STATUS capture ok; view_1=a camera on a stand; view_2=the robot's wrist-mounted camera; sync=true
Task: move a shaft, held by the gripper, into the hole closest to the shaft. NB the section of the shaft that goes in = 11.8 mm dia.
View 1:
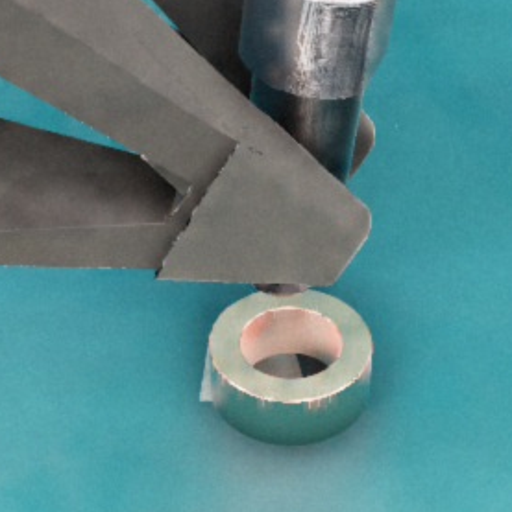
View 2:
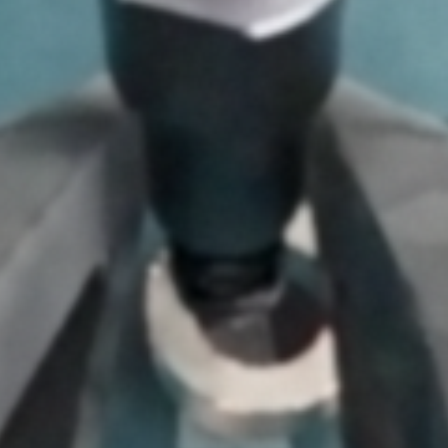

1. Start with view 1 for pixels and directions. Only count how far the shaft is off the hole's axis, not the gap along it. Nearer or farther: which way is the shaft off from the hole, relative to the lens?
Farther
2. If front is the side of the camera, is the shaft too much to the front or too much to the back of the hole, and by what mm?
Too much to the back, 3.7 mm.
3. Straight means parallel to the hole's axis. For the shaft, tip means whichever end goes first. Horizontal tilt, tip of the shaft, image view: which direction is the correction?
Right
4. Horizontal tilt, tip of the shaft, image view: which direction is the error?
Left
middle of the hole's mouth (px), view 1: (290, 342)
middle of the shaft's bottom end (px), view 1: (277, 275)
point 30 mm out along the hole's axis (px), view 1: (292, 189)
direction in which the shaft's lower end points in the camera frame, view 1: [-0.19, 0.66, 0.73]
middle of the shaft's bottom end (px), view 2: (228, 284)
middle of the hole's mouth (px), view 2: (262, 302)
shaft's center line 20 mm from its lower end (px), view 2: (227, 180)
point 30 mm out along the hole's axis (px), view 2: (265, 180)
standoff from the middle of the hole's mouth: 10.4 mm
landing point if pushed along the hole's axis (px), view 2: (229, 321)
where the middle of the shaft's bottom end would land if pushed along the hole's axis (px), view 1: (277, 325)
